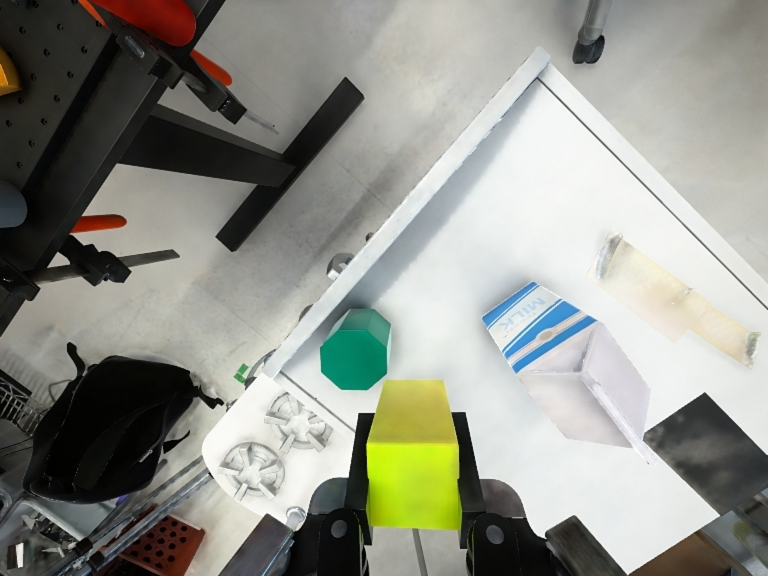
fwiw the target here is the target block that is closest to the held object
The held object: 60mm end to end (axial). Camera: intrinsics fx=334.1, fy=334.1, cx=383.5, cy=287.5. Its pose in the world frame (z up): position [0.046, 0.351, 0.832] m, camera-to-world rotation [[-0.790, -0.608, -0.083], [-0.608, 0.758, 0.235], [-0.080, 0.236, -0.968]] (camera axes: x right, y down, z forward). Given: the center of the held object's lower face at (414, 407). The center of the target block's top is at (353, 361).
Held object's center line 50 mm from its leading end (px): (413, 467)
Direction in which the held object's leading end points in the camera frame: [0.10, -0.08, 0.99]
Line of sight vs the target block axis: 28°
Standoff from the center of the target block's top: 19 mm
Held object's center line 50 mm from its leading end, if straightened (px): (415, 488)
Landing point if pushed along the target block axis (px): (414, 387)
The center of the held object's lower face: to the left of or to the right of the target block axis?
Right
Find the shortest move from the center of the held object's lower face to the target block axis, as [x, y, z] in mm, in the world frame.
[35.4, 9.5, 0.0]
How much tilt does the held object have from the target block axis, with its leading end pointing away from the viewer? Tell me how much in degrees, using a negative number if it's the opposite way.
9
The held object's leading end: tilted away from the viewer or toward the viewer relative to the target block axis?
Away
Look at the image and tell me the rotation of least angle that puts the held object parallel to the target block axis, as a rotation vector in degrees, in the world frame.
[-7, -7, 0]
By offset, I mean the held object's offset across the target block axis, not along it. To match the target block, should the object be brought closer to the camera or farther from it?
Closer
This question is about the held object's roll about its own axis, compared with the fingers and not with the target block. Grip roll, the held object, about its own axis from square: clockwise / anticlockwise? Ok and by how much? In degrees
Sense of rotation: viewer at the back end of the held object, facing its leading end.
Clockwise, 1°
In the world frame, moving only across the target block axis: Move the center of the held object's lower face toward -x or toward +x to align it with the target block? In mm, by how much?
+x, 35 mm
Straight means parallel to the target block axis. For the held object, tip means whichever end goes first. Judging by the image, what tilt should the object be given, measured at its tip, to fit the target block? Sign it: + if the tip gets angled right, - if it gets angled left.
-2°
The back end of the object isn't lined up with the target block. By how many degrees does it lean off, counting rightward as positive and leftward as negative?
-2°
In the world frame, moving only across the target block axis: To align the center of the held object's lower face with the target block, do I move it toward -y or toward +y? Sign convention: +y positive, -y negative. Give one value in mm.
10
